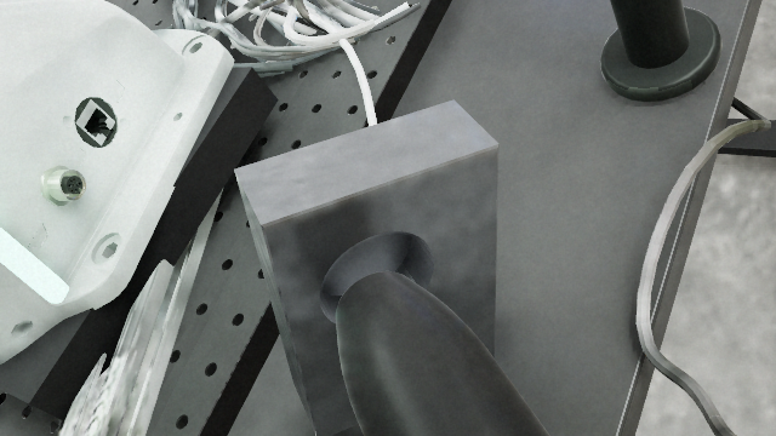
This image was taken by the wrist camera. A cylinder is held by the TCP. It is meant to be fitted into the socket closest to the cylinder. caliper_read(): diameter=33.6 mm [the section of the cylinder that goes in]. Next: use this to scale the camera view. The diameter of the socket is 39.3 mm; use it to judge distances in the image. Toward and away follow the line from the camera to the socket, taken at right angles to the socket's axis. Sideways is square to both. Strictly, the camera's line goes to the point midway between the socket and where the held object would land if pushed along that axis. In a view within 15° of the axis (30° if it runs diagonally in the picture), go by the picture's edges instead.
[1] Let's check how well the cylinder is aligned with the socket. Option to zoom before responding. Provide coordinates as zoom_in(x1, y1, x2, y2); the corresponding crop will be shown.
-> zoom_in(120, 106, 450, 436)
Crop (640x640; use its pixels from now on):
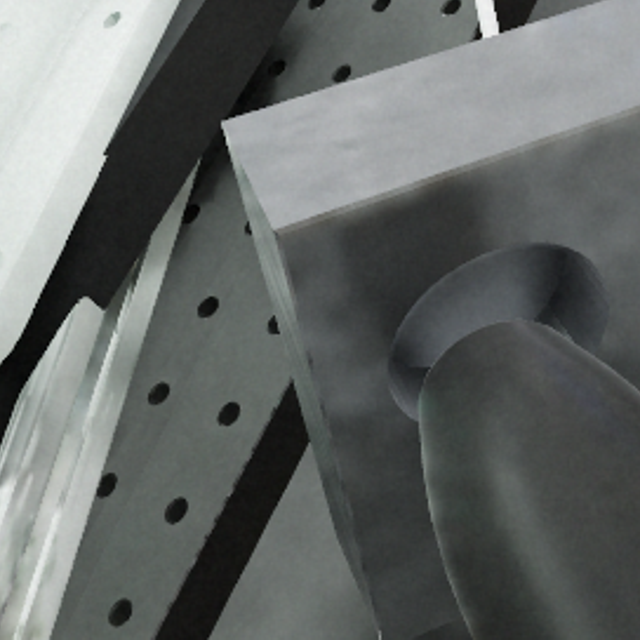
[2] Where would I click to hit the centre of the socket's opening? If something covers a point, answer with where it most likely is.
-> (501, 341)
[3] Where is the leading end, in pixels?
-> (492, 379)
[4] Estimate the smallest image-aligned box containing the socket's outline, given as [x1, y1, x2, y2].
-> [387, 243, 608, 431]
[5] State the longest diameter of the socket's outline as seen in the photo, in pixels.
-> 242 px
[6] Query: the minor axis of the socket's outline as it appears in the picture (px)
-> 161 px
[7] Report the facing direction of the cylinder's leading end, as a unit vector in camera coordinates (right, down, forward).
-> [-0.38, -0.55, 0.75]
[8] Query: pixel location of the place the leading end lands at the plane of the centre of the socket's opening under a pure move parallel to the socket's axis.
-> (467, 336)
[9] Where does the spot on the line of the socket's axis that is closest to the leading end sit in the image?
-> (527, 383)
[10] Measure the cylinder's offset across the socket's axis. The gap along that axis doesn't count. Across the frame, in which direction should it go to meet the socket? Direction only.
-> right
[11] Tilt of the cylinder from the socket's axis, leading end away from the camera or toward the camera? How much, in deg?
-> away, 3 degrees
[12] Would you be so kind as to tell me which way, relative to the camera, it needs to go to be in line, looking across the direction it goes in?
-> Away from the camera
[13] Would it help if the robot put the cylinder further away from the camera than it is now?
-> Yes
